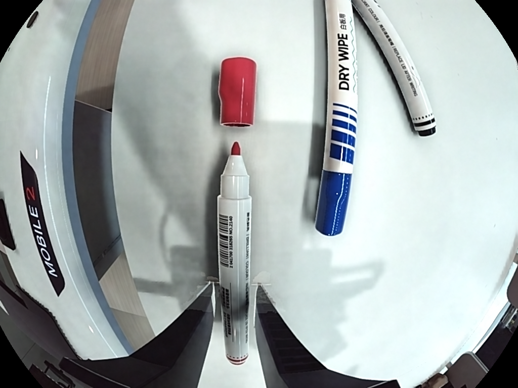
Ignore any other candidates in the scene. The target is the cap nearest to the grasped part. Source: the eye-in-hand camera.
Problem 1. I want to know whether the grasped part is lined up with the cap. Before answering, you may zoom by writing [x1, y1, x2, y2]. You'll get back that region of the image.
[170, 100, 290, 220]
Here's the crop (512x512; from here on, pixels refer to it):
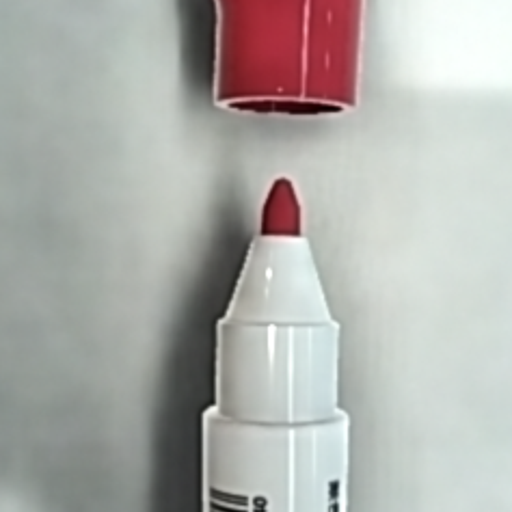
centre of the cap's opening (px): (285, 106)
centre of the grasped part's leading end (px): (282, 177)
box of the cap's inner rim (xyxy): [227, 99, 343, 113]
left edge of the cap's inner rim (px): (227, 105)
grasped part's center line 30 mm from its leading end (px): (274, 474)
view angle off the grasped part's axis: 84 degrees
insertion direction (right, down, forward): [0.05, -0.97, -0.22]
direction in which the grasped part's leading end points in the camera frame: [0.04, -0.99, -0.15]
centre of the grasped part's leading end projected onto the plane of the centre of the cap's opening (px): (286, 101)
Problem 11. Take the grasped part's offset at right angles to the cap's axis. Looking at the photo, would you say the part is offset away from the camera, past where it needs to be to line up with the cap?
No
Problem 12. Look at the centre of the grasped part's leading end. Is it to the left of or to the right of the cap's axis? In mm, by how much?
right, 0.1 mm
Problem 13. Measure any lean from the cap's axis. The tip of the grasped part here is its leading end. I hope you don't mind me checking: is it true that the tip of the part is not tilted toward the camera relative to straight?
Yes
